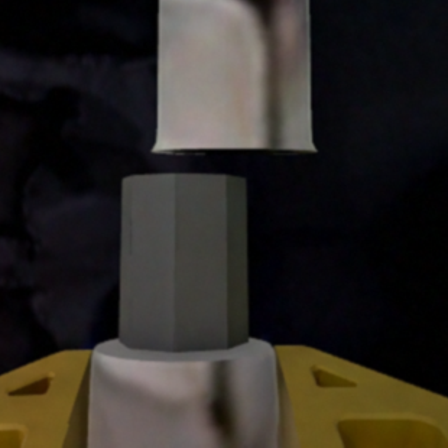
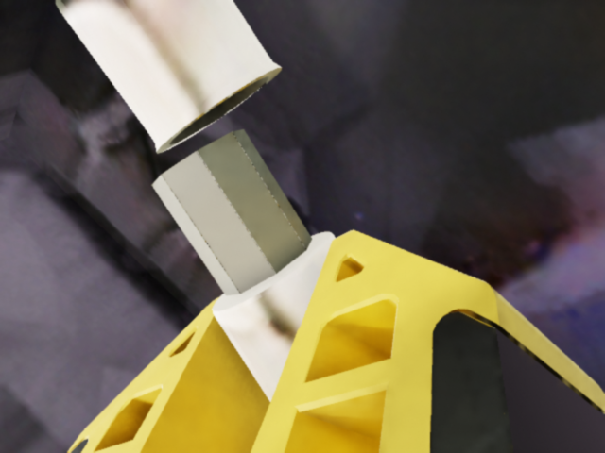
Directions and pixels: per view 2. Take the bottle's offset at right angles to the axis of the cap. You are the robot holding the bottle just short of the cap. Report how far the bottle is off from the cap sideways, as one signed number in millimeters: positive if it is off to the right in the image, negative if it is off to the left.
-7.0 mm
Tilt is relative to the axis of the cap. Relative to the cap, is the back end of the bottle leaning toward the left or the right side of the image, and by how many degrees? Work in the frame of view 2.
Toward the left side, 2 degrees
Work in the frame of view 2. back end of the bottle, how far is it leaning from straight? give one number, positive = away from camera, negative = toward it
-4°
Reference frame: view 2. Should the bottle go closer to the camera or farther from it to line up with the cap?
Closer
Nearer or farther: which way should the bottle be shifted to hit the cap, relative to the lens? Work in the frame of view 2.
Nearer
